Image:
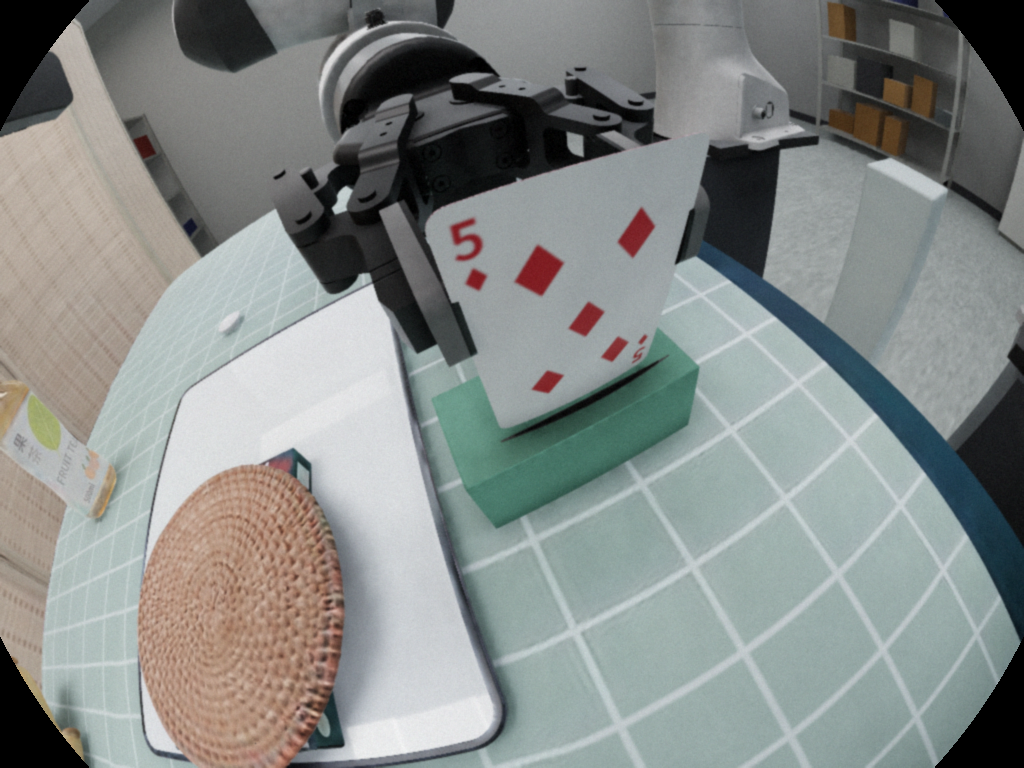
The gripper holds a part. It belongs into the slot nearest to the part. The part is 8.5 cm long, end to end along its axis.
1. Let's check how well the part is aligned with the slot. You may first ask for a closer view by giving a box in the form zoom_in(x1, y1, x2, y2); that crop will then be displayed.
zoom_in(250, 0, 800, 550)
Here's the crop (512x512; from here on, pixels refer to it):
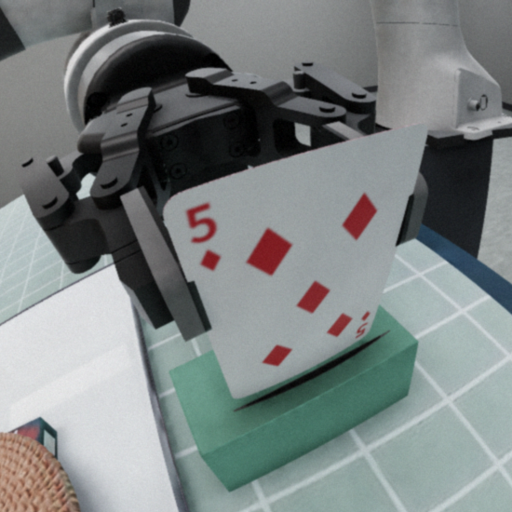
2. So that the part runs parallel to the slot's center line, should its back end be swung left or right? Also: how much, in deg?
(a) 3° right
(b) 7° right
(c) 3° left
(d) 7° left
d
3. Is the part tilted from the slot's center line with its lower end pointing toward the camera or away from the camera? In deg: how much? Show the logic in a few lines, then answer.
If it were straight, the part would be seen about 39° from end-on
It's seen about 25° from end-on
Its back end leans 39 - 25 = 14° toward the camera, so its lower end points away from the camera
=> Away, 14°
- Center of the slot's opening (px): x=318, y=371
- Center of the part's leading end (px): x=305, y=367
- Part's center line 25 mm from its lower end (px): x=309, y=331
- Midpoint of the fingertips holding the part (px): x=306, y=248
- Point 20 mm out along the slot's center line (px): x=313, y=332
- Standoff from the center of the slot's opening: 2.2 mm
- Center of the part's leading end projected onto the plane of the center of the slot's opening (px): x=306, y=371
